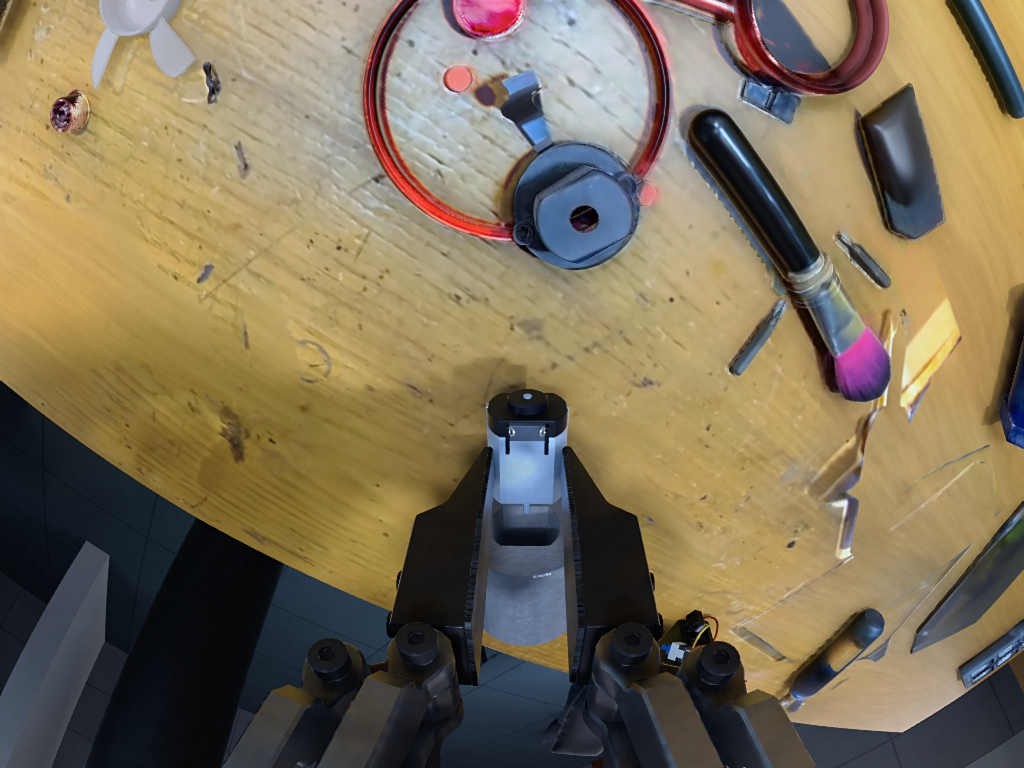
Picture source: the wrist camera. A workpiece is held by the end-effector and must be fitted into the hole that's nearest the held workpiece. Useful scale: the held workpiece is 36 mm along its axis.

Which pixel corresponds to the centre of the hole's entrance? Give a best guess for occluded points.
[525, 525]
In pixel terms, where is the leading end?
[526, 512]
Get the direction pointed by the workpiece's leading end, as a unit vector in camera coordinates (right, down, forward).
[0.01, 0.90, 0.43]
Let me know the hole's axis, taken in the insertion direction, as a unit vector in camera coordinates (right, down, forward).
[0.02, 0.84, 0.54]
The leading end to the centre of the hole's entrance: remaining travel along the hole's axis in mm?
8.9 mm
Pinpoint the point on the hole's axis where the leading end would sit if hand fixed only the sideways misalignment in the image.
[525, 504]
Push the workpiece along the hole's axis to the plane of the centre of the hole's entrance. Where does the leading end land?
[526, 533]
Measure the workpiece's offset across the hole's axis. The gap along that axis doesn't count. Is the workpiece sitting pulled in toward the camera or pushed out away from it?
Pulled in toward the camera, 3.1 mm.
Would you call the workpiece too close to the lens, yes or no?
Yes
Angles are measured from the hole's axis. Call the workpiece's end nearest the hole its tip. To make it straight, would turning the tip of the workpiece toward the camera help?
No
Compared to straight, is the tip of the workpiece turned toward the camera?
Yes
